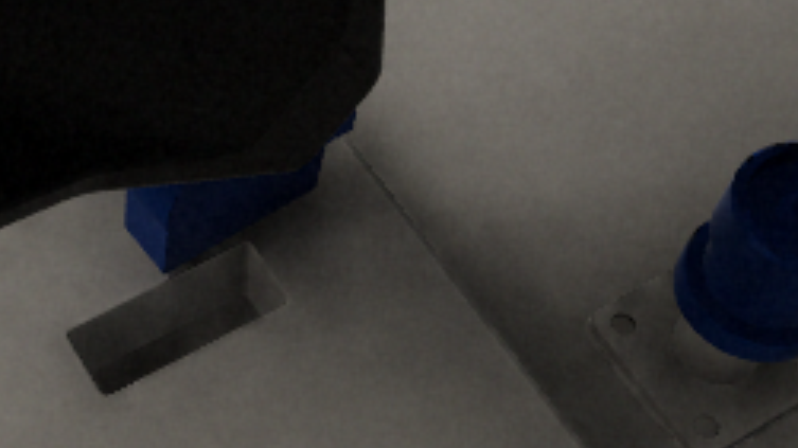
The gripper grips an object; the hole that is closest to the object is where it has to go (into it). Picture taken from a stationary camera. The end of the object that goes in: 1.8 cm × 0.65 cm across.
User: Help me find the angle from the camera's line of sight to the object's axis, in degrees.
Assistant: 36
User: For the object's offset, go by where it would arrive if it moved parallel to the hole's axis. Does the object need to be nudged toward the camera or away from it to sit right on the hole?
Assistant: Toward it
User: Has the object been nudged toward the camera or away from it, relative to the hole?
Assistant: Away from it
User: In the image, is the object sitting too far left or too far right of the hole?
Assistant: Right
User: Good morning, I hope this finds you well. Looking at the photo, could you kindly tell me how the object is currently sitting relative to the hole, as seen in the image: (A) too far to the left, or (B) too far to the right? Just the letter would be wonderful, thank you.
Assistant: B
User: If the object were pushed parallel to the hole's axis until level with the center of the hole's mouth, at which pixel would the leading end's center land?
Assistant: [221, 211]
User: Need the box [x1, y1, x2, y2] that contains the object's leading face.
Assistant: [123, 142, 316, 274]
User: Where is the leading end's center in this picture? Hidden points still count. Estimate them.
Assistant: [221, 206]
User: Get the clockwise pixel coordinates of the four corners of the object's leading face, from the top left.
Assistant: [123, 226], [275, 142], [316, 187], [164, 274]
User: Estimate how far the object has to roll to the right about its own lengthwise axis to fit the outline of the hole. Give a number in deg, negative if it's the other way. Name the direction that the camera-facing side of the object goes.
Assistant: -6
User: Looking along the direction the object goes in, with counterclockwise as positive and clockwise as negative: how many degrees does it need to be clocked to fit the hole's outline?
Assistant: -6°
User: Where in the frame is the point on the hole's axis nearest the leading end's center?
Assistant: [178, 312]
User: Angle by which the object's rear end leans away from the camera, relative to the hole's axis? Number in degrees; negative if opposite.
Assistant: 3
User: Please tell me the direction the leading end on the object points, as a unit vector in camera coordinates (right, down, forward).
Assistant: [-0.07, 0.51, 0.86]
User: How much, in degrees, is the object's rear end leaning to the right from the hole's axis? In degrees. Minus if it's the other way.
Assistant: 4
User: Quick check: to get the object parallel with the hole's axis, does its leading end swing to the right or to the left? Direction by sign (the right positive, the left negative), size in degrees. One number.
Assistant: 4
